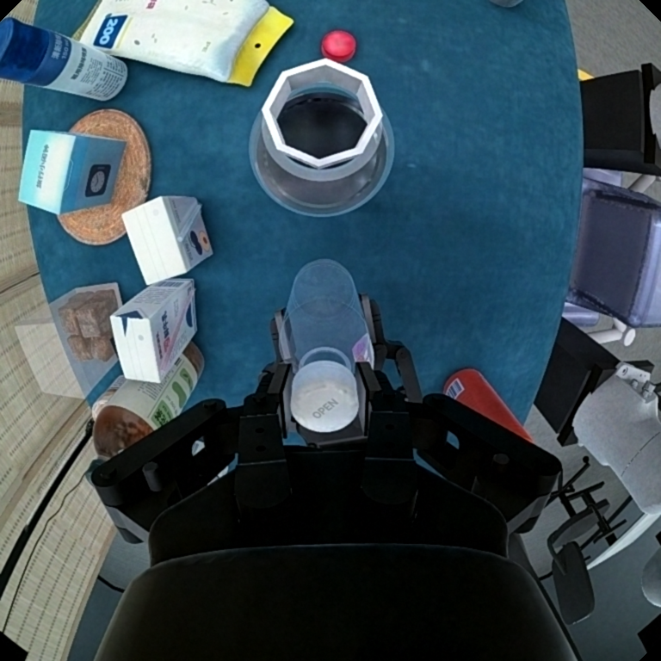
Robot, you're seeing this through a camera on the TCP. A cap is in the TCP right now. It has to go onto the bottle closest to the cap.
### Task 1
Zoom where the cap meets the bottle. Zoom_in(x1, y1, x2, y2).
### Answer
zoom_in(270, 310, 410, 450)
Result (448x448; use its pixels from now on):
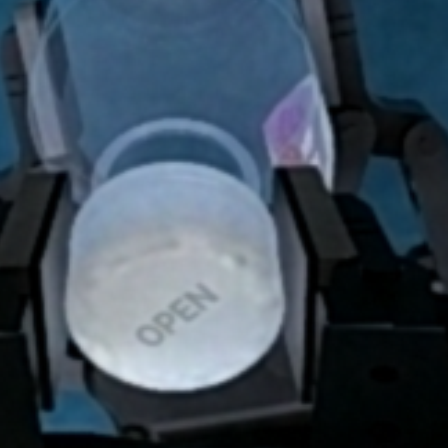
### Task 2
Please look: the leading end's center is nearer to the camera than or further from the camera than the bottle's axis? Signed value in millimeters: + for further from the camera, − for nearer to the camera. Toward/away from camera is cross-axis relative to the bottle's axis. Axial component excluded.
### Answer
-2
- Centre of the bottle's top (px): (176, 196)
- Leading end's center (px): (173, 249)
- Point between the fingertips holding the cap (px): (172, 240)
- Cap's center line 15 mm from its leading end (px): (174, 308)
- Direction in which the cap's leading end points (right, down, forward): [-0.02, -0.43, 0.90]
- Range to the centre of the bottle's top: 17.8 cm
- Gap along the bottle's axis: 19 mm
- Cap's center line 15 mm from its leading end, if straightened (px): (175, 308)
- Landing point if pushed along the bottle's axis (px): (172, 185)
